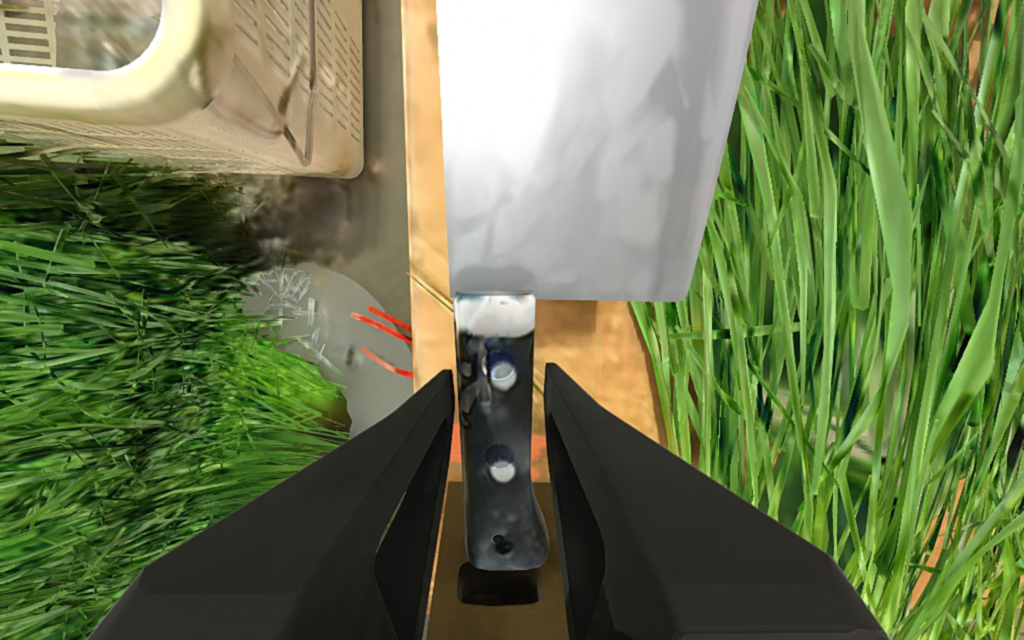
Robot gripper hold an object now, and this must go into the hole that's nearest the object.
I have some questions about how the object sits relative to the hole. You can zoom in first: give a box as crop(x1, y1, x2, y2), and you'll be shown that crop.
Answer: crop(380, 290, 730, 640)
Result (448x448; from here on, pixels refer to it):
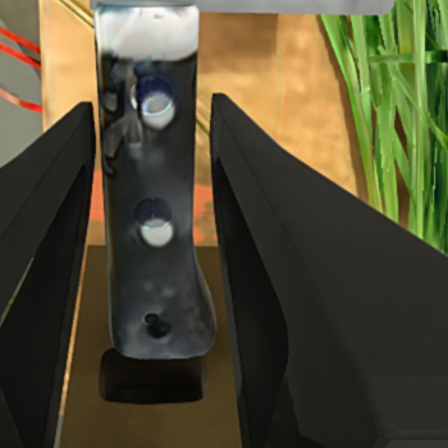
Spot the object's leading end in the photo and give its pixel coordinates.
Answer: (155, 346)
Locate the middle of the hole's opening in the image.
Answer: (153, 374)
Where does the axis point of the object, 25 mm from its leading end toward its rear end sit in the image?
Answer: (163, 280)
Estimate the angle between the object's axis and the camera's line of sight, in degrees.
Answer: 37
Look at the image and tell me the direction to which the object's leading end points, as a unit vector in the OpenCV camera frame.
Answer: [-0.10, 0.94, 0.33]
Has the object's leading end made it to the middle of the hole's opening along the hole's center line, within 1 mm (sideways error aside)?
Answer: No
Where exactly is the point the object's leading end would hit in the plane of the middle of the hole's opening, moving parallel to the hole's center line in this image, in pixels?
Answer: (154, 367)
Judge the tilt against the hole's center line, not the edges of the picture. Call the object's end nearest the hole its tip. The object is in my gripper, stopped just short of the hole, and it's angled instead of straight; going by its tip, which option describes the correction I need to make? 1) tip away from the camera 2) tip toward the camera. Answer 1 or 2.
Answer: 1
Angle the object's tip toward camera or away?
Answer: away
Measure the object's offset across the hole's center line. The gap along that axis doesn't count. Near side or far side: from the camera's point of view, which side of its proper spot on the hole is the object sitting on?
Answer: Far side
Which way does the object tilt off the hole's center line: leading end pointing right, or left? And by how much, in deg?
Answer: 3 degrees left
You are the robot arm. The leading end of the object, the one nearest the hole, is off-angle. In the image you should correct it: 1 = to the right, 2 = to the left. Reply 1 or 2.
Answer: 1
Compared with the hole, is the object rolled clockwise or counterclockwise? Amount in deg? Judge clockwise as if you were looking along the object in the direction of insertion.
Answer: 1 degree clockwise
